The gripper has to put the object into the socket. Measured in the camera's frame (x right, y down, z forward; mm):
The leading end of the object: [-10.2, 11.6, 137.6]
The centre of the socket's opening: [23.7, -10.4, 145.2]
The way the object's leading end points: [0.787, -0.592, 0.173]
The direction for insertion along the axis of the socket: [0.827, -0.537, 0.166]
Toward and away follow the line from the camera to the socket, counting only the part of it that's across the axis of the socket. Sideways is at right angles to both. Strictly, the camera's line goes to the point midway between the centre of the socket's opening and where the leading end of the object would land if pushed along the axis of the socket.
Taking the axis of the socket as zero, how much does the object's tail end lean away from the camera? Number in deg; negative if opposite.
0
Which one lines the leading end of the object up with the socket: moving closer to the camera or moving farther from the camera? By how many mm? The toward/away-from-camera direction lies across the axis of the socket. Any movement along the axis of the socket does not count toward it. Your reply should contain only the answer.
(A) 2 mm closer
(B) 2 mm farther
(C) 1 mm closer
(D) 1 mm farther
D
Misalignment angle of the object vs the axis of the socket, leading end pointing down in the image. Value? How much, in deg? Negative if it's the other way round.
-4
